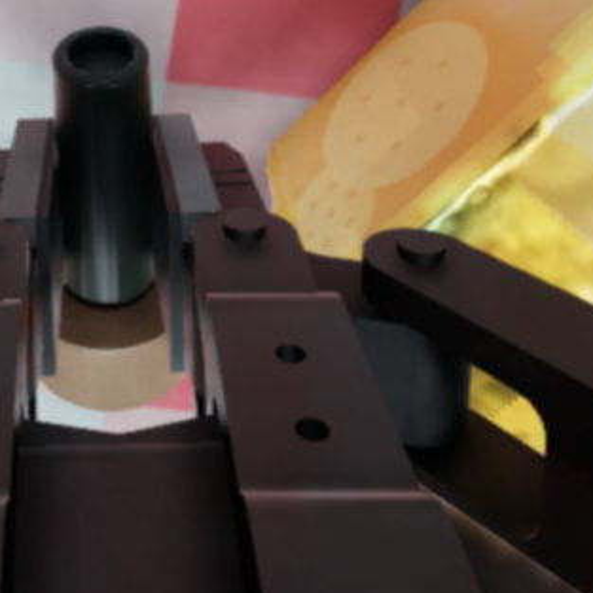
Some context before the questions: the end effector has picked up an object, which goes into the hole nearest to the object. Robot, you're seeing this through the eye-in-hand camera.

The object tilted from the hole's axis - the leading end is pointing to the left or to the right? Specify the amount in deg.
0°

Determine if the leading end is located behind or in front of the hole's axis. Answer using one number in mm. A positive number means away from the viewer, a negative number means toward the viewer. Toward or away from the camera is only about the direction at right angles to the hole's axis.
-4.6

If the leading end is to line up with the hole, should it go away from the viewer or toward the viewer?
away

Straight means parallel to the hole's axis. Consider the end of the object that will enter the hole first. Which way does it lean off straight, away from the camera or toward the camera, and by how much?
Toward the camera, 4°

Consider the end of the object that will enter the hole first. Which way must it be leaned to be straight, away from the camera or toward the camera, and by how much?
Away from the camera, 4°
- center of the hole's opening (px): (107, 264)
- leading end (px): (108, 263)
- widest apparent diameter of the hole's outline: 103 px
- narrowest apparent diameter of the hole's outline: 87 px
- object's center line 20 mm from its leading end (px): (105, 175)
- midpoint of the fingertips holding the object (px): (106, 191)
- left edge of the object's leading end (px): (59, 265)
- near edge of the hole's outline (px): (109, 310)
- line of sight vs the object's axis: 41°
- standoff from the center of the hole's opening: 6.4 mm
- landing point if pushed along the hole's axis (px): (109, 287)
